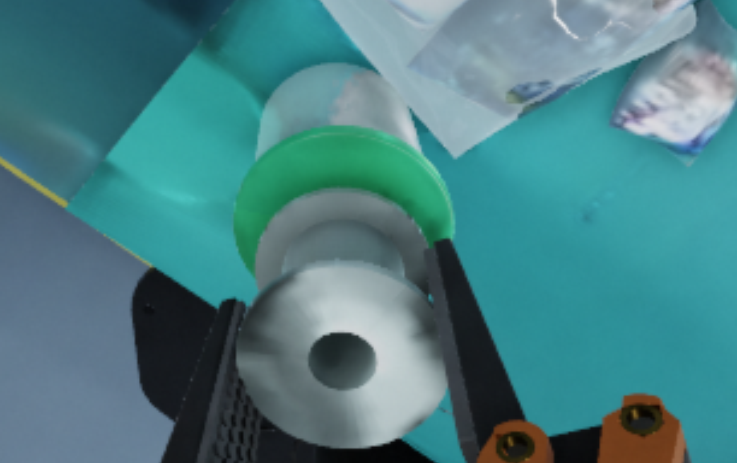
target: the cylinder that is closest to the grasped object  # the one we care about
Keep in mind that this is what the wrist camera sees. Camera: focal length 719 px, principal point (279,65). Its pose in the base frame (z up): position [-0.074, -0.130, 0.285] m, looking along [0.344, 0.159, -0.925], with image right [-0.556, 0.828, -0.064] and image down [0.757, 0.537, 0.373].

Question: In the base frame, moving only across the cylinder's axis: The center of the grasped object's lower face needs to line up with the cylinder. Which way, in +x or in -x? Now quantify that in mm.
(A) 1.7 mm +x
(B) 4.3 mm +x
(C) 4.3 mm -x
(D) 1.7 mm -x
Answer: C
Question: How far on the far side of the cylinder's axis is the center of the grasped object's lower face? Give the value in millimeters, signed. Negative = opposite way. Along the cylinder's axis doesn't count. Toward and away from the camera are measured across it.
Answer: 5.3
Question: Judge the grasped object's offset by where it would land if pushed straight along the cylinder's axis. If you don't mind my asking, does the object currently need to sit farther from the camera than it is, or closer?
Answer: closer
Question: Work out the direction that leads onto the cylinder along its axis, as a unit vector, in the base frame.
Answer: [0.00, 0.00, -1.00]
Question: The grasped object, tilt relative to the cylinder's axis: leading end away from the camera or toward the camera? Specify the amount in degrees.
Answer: away, 6 degrees
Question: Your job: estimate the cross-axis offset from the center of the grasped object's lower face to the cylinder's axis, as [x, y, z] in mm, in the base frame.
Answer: [-4.3, -3.0, 0.0]
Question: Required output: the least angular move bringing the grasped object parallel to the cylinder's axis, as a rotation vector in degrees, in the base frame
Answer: [-4, 4, 0]
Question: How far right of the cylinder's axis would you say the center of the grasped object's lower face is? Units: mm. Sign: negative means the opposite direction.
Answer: -0.2
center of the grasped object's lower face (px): (342,267)
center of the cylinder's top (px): (342,230)
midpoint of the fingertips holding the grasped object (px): (345,299)
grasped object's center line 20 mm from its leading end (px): (342,309)
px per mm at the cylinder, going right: 3.4
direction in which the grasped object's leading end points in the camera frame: [0.09, -0.28, 0.96]
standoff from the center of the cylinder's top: 10.0 mm
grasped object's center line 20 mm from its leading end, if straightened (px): (344,316)
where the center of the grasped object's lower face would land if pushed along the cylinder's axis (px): (342,245)
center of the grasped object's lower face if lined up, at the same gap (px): (343,251)
